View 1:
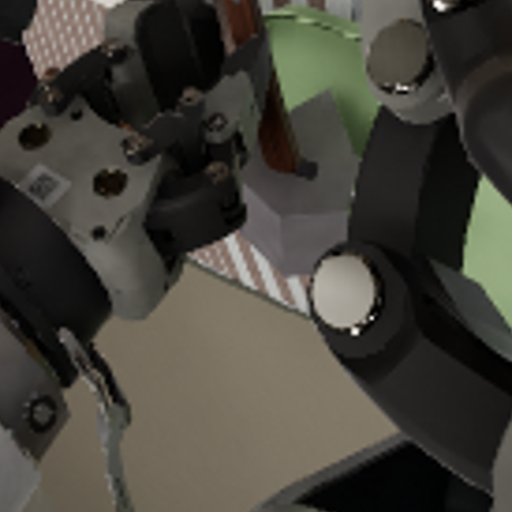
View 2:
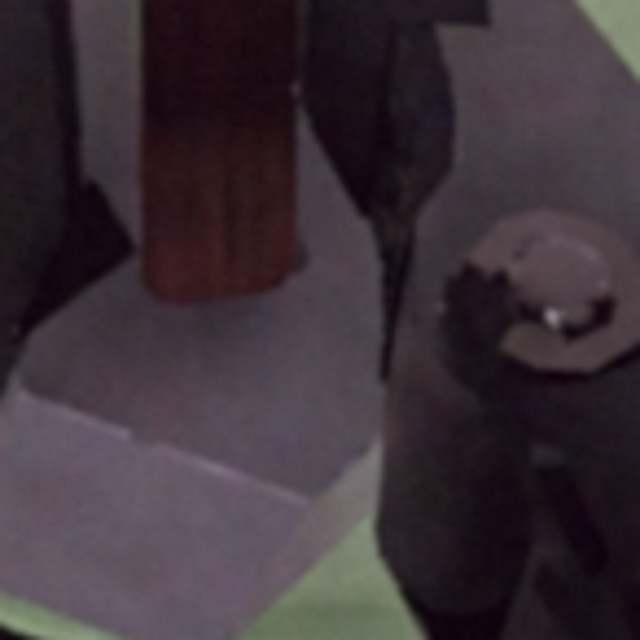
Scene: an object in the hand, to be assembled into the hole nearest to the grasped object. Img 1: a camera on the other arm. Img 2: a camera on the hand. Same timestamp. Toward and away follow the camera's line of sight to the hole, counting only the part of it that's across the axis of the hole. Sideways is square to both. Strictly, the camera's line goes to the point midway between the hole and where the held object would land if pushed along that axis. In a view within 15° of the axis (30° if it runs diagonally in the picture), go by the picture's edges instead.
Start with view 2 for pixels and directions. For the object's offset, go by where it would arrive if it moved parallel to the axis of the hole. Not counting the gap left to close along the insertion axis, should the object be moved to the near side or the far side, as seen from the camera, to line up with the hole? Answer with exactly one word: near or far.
far
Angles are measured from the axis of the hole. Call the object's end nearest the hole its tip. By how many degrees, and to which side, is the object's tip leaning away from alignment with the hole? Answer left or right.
13 degrees, right
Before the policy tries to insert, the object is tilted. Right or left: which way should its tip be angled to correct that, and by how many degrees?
Left, 13 degrees
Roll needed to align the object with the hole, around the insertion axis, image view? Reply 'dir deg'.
ccw 7
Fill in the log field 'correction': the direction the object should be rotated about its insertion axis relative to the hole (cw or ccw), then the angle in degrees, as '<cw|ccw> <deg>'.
ccw 7
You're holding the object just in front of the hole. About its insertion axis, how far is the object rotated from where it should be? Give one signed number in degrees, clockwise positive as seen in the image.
+7°
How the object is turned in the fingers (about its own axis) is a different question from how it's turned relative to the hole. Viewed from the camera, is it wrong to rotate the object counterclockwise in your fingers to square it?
Yes
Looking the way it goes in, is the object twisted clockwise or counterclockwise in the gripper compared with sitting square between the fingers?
It's twisted counterclockwise in the gripper.
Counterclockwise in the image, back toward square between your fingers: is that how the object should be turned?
No
